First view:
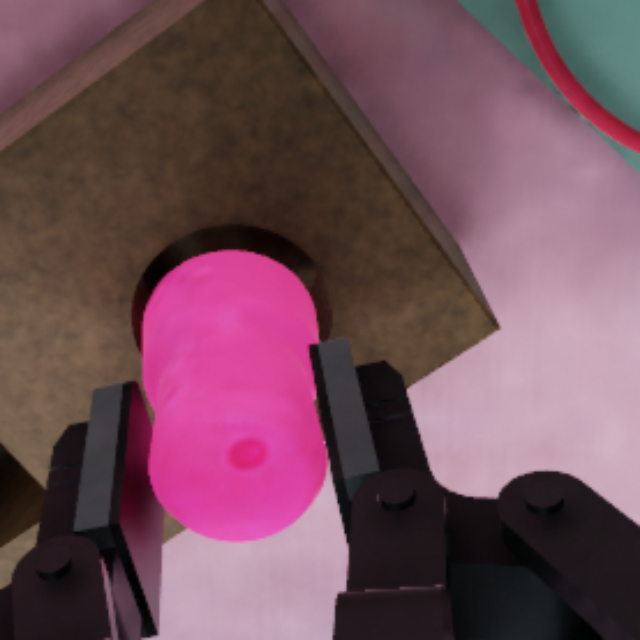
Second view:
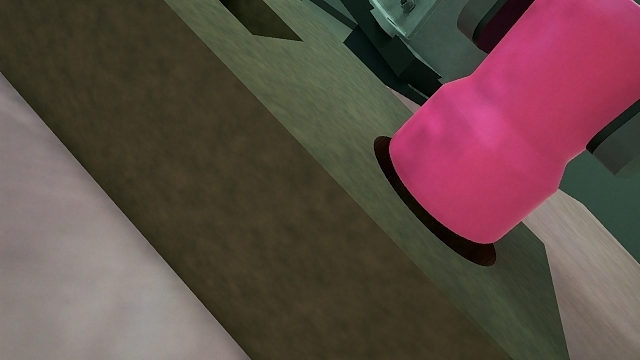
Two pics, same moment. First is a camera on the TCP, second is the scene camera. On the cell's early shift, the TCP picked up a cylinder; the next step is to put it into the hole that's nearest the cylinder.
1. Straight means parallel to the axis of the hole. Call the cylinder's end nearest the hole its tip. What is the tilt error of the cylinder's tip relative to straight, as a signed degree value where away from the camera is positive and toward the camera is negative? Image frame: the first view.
-5°
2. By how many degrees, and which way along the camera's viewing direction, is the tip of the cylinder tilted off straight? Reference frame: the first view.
5° toward the camera
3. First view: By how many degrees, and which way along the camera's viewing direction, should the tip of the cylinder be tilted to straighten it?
5° away from the camera
